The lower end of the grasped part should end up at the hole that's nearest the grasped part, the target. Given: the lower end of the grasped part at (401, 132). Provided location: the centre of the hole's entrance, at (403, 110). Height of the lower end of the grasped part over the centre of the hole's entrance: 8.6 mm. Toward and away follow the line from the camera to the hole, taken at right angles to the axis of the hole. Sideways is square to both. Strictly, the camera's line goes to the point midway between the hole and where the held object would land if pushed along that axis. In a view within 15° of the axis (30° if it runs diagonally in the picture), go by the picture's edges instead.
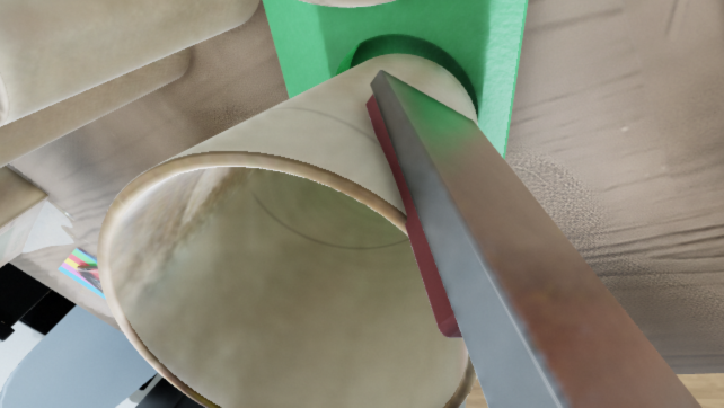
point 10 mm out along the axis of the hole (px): (396, 122)
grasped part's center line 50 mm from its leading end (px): (366, 191)
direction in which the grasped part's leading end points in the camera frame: [0.14, -0.41, 0.90]
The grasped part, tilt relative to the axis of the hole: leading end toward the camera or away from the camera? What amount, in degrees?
away, 13.7°
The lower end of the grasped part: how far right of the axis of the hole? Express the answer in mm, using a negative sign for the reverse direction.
+3.9
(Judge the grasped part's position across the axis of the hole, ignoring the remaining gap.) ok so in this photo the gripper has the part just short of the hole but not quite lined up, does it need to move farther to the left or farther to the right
farther to the left
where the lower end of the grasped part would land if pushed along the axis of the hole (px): (407, 121)
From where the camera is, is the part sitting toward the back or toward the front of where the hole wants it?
back
